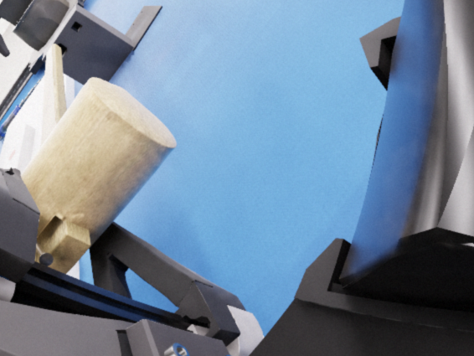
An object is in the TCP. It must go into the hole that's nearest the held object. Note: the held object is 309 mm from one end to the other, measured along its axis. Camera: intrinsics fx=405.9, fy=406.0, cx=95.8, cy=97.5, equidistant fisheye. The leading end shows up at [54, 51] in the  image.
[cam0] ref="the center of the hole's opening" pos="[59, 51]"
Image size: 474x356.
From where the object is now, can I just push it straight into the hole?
Not yet. Tilt the object's rear end 3° left and 6° to the far side, pivoting on its leading end. Shift the object 6 mm right and 9 mm to the far side. Then push it straight in.
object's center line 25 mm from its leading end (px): [54, 58]
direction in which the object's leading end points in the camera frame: [-0.10, -0.36, 0.93]
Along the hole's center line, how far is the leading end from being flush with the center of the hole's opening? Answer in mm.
Unclear at this size: probably 0 to 41 mm. A closer look would settle it.
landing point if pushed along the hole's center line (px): [55, 43]
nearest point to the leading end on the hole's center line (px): [58, 60]
